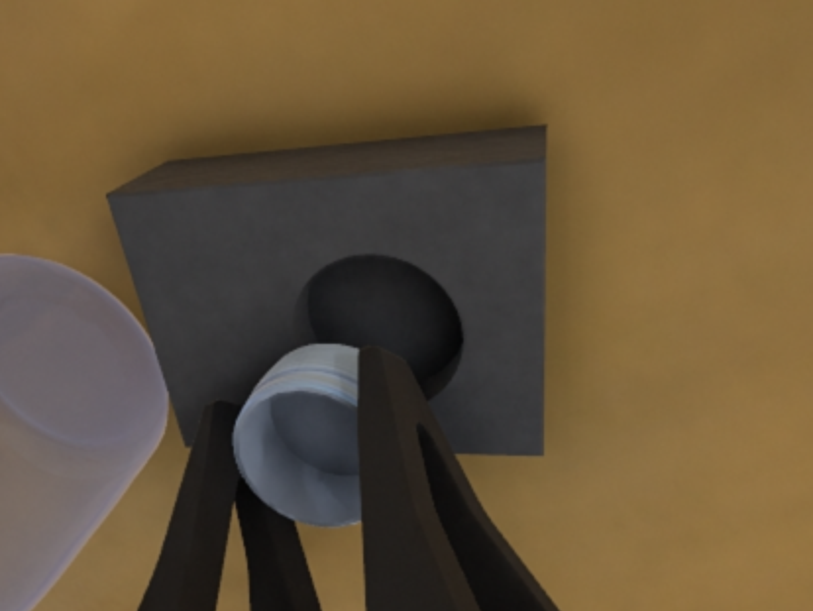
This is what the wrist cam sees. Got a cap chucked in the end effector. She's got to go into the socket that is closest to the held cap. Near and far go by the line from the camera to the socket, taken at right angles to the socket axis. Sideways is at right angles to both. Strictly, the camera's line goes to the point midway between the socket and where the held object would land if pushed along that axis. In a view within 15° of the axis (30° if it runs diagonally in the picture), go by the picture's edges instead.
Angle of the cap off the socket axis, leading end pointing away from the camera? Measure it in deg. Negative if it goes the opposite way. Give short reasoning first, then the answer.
If it were straight, the cap would be seen about 36° from end-on
It's seen about 34° from end-on
Its rear end leans 36 - 34 = 2° nearer to the camera, so its leading end points further from the camera
Answer: +2
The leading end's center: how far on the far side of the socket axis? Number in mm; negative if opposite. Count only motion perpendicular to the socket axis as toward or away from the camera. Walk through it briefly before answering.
Leading end at [338, 412], socket at [375, 338]
Gap along the axis ≈ 2.7 mm
Pushed straight in, it lands at [342, 405]
Its miss has a component of 75.3 px further from the camera
Scale that way ≈ 4.13 px/mm
Offset = 75.3 / 4.13 = 18.2 mm
Answer: +18.2
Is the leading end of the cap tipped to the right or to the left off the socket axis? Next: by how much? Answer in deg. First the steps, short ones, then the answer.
Leading end at [338, 412]
10 mm back along its center line: [324, 437]
If it were straight, that would be at [326, 439]
The difference has a component of 2.6 px to the left
At about 5.08 px/mm, that's 2.6 / 5.08 = 0.5 mm
Its rear end leans asin(0.5 / 10) = 3° that way, so its leading end points to the right
Answer: Right, 3°
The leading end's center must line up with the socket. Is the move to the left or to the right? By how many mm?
Right, 0.5 mm
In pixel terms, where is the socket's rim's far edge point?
[346, 403]
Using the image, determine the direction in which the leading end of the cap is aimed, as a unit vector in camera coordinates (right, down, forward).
[0.26, -0.48, 0.84]
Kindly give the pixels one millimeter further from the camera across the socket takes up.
4.5
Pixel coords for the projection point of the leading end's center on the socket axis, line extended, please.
[372, 344]
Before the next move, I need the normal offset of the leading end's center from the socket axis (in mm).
18.2 mm
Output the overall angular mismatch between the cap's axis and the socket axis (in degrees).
4°
